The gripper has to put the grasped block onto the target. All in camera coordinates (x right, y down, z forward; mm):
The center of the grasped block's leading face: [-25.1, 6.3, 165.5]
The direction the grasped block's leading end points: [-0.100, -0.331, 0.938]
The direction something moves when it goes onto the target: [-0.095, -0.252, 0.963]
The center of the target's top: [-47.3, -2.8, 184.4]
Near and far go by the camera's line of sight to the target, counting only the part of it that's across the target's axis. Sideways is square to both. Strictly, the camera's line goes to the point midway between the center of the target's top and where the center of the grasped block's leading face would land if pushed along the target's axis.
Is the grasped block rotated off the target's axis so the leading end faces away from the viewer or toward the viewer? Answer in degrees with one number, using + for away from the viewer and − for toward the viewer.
-4
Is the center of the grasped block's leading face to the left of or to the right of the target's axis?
right
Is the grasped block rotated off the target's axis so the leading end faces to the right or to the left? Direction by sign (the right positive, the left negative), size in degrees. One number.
-2
